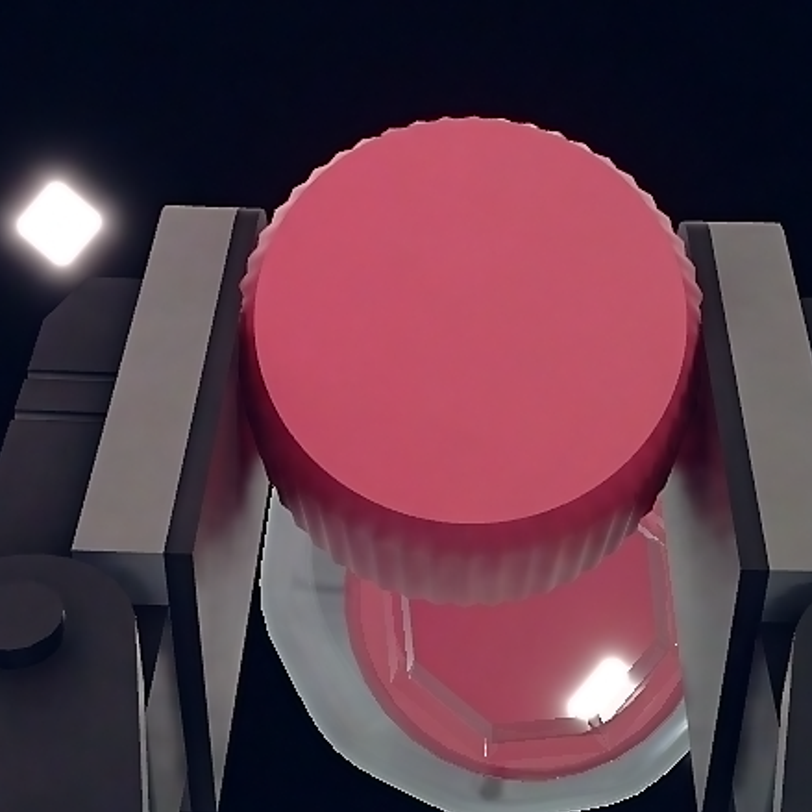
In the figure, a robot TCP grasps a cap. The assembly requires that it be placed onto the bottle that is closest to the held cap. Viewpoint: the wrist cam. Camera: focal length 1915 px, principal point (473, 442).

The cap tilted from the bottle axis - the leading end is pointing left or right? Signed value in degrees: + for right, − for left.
-1
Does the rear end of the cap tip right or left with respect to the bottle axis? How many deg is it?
Right, 1°
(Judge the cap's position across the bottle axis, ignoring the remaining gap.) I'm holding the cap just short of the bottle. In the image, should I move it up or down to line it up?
down
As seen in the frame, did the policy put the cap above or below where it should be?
Above
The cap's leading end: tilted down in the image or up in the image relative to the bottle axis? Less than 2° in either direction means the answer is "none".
Down
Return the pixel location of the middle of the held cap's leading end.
(468, 395)
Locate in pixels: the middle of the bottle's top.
(534, 607)
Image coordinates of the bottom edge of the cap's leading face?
(468, 607)
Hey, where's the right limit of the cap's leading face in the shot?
(683, 396)
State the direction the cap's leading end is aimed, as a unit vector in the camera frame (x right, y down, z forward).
[-0.01, 0.29, 0.96]
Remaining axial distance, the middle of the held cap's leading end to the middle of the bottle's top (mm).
Hard to tell from nearly end-on: about 7 to 23 mm. A side view would help.
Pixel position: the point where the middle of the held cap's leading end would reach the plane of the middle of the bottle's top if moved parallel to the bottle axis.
(469, 404)
